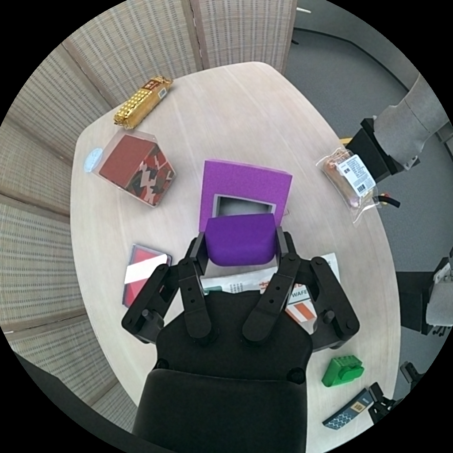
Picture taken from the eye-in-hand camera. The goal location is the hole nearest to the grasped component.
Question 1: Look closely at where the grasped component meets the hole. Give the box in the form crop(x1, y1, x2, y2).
crop(160, 160, 280, 280)
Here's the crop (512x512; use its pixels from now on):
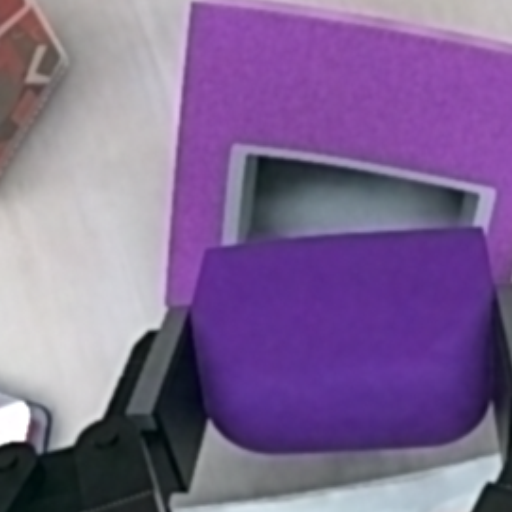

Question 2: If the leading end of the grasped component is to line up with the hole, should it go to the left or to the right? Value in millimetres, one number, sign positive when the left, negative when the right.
0.3

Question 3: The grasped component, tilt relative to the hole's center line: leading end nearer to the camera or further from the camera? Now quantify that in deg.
20.2° nearer

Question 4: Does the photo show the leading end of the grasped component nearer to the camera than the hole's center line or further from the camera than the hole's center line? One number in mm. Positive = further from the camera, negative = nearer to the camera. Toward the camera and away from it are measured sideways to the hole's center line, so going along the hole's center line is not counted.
-0.5

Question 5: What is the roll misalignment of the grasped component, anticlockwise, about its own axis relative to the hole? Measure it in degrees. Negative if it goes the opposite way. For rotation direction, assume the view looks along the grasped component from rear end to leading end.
15.3

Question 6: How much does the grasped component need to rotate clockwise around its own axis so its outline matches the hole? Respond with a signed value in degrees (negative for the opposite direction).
15.3

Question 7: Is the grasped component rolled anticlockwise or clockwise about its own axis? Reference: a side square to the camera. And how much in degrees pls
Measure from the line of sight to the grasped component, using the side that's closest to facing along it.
6.7° anticlockwise
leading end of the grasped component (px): [349, 281]
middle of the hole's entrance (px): [354, 227]
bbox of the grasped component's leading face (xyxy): [202, 221, 484, 332]
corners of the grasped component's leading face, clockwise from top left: [202, 242], [484, 221], [481, 317], [233, 332]
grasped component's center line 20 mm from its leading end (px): [347, 348]
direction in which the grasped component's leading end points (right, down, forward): [0.07, -0.71, 0.70]
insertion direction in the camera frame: [0.13, -0.42, 0.90]
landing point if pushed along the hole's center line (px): [355, 225]
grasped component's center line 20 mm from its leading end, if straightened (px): [344, 322]
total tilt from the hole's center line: 20.6°
